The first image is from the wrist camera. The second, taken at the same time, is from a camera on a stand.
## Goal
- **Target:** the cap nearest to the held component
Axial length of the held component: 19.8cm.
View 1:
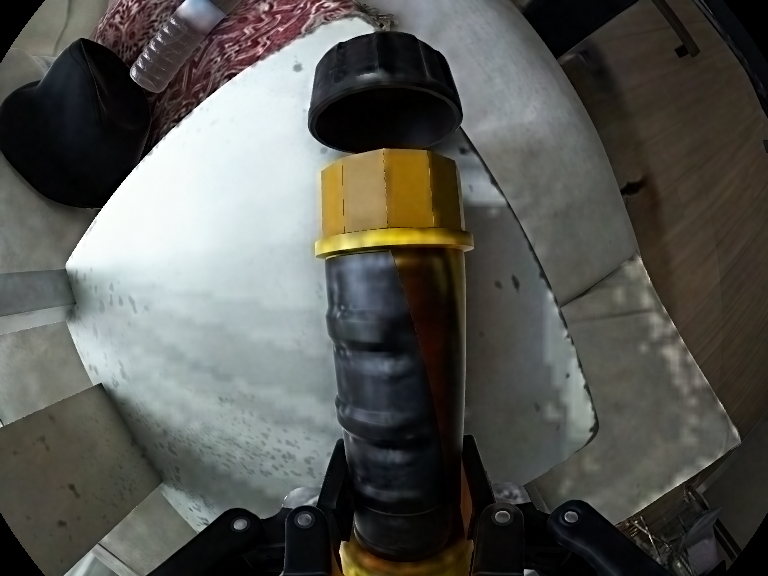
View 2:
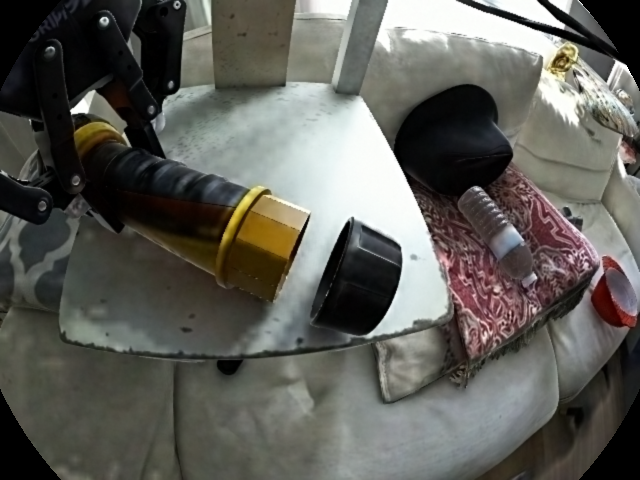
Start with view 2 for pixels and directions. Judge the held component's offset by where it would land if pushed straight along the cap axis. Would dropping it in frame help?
No
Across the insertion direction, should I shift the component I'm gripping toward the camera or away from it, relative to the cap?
I should shift it toward the camera.
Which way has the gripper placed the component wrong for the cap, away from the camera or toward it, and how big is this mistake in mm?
Away from the camera, 2.2 mm.
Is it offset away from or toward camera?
Away
